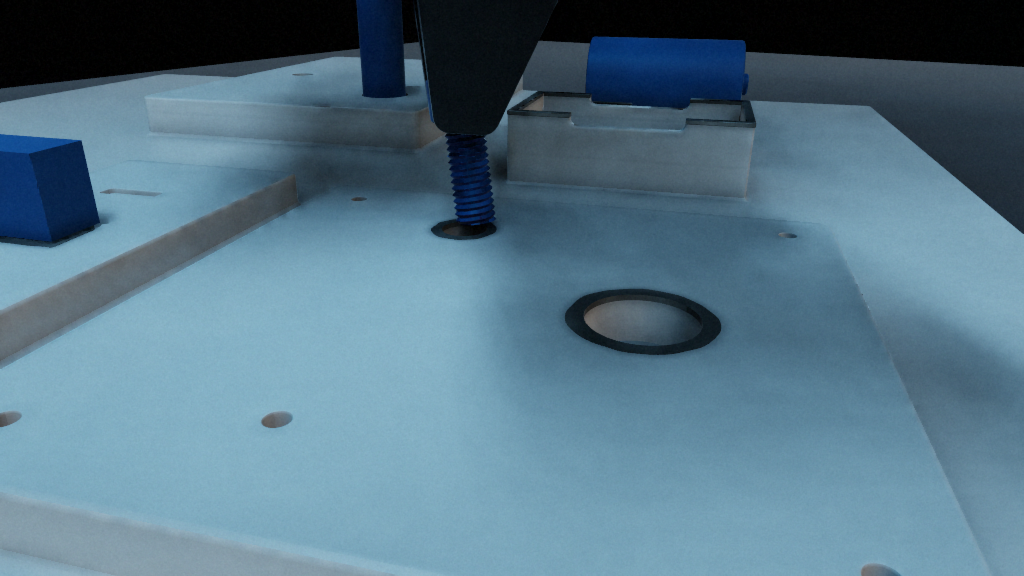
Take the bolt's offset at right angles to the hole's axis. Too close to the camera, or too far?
Too far.

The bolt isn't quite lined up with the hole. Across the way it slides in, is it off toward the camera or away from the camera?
away

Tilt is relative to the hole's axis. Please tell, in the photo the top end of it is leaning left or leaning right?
left

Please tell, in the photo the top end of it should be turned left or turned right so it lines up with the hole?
right

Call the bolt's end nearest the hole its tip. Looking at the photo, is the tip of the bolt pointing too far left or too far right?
It's pointing too far right.

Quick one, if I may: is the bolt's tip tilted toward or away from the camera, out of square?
Toward

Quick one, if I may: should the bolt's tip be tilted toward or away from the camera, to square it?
Away

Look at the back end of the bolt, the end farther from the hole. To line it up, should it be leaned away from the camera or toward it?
Toward it

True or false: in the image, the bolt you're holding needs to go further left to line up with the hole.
True

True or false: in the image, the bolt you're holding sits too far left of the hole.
False
